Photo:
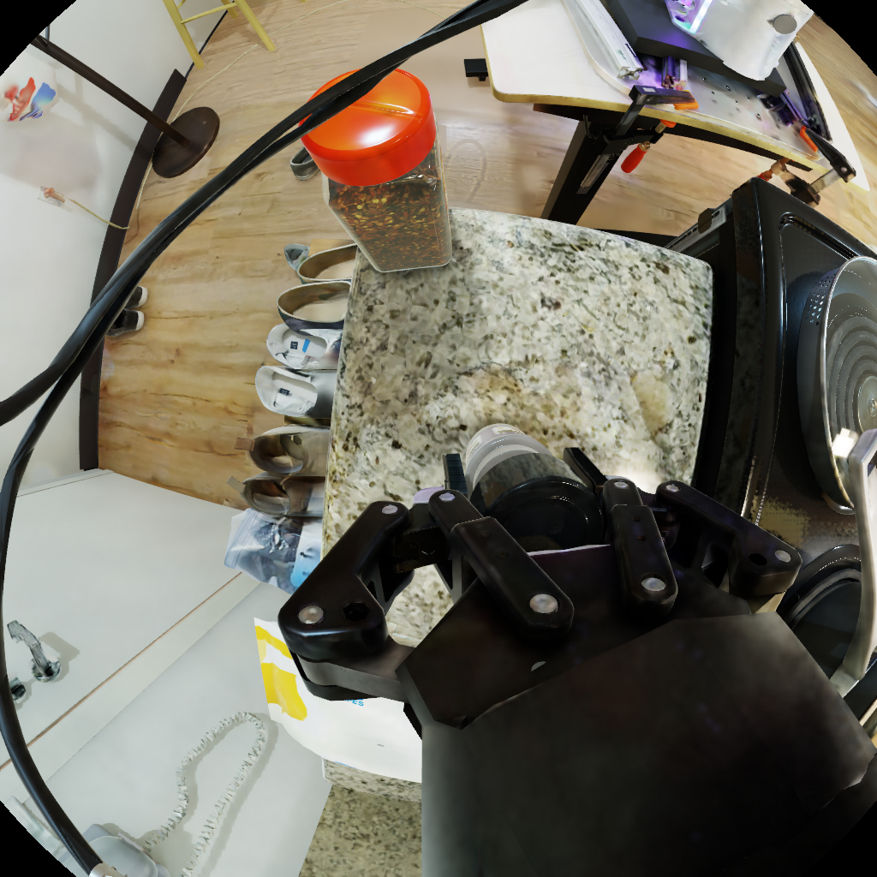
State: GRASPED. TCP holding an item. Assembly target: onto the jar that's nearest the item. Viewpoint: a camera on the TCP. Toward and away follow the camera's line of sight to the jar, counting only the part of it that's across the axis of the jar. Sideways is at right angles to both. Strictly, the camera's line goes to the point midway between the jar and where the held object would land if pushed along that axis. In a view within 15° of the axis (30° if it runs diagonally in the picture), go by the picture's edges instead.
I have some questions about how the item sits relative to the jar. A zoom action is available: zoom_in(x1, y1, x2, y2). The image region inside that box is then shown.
zoom_in(410, 440, 620, 650)
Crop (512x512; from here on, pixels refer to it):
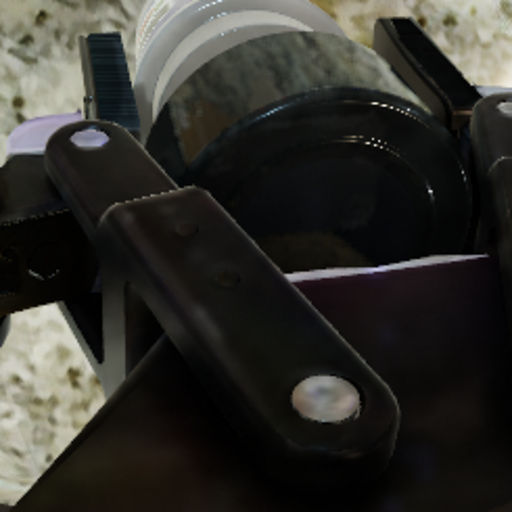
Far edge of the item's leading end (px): (335, 269)
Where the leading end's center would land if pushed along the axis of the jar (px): (267, 131)
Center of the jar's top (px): (263, 132)
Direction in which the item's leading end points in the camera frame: [-0.04, -0.31, 0.95]
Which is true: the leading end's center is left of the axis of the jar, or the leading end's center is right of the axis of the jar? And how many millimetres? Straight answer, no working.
0.6 mm right
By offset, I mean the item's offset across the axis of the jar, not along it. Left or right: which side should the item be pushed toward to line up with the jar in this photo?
left
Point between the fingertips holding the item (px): (245, 71)
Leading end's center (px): (285, 168)
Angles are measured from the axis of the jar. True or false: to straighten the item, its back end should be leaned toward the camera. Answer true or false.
true
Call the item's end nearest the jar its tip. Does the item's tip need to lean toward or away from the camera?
It needs to lean away from the camera.
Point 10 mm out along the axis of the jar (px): (271, 147)
